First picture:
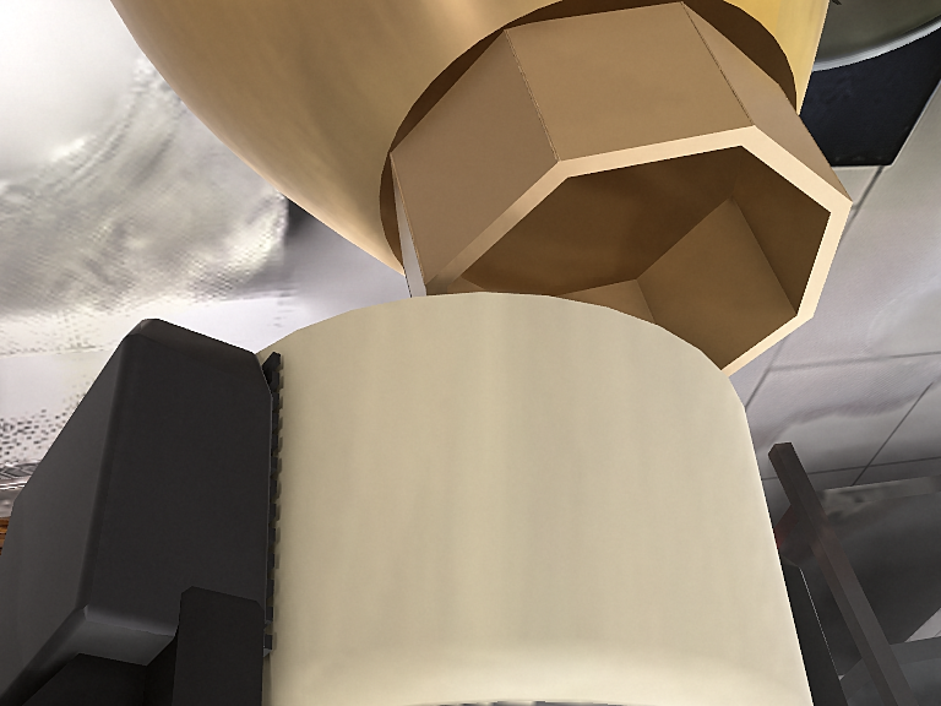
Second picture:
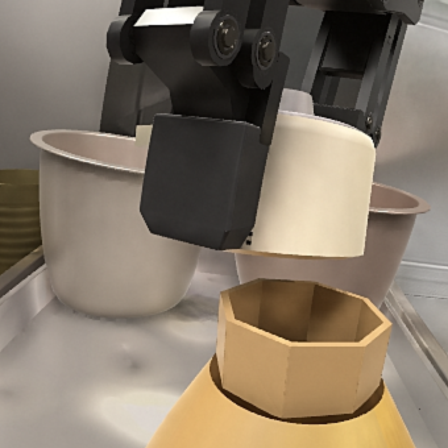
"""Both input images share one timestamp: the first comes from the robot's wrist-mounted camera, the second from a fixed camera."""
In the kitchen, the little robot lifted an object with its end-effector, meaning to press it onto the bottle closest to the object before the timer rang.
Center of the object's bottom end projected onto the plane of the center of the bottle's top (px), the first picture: [451, 381]
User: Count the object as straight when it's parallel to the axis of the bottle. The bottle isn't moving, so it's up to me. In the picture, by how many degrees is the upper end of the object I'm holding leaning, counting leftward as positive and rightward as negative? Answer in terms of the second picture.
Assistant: 2°
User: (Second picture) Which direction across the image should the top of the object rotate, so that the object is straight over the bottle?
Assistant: Right
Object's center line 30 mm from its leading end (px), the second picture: [290, 98]
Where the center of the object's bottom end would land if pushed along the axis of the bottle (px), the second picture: [265, 280]
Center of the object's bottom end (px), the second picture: [269, 249]
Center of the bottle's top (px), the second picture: [304, 308]
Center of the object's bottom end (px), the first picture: [470, 455]
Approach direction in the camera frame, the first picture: [-0.22, -0.77, 0.60]
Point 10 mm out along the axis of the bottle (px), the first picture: [684, 418]
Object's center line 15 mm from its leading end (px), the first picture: [481, 666]
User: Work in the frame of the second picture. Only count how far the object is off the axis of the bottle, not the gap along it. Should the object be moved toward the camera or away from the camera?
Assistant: toward the camera
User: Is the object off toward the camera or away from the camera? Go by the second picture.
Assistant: away from the camera
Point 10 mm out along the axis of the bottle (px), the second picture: [312, 254]
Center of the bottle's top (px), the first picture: [635, 302]
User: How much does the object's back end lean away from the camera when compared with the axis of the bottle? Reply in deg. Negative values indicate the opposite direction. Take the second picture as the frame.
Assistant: +10
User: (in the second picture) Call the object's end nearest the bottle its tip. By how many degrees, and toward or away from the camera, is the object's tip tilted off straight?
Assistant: 10 degrees, toward the camera.
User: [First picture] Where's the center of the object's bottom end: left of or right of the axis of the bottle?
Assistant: Left
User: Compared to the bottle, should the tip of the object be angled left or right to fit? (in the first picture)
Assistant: Left.
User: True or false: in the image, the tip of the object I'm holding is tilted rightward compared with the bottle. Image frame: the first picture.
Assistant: True
